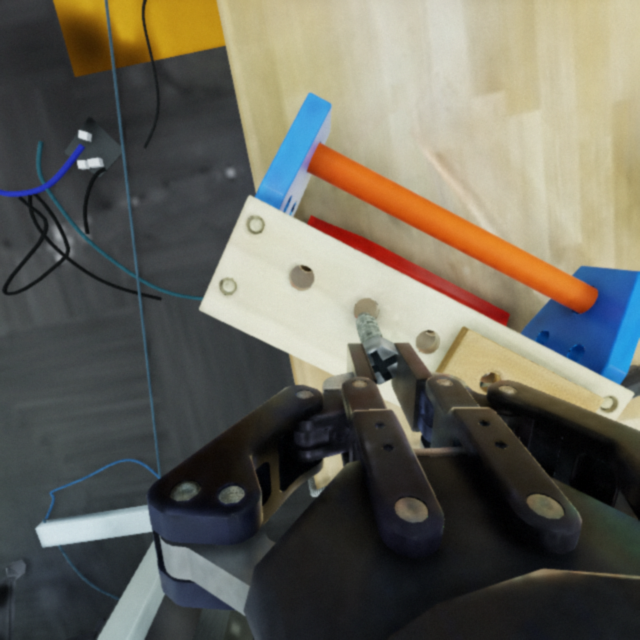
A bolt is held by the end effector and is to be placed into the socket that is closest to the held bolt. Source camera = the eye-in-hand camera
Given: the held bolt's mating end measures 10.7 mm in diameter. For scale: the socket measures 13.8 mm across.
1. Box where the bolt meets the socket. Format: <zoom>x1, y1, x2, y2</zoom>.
<zoom>300, 260, 400, 360</zoom>
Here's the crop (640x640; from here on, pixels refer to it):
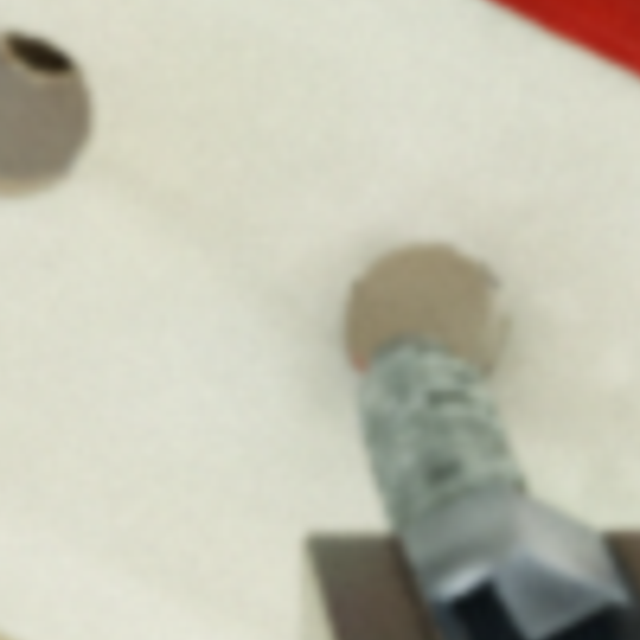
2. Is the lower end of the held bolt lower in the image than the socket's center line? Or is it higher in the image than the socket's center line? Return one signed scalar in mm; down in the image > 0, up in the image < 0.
2.7
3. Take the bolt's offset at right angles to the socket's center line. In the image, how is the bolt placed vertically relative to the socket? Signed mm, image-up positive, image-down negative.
-2.7 mm
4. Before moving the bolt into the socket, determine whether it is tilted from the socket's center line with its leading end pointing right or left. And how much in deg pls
2.8° left
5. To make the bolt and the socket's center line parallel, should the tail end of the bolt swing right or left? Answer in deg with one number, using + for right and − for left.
-2.8
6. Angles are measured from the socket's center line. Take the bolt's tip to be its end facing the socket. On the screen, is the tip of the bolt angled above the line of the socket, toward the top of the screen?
Yes
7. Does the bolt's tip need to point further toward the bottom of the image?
Yes
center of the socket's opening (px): (425, 324)
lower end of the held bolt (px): (409, 368)
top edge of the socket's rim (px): (427, 244)
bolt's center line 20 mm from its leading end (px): (445, 471)
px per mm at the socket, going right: 11.4
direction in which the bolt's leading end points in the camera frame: [-0.04, -0.41, 0.91]
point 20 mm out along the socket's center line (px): (451, 370)
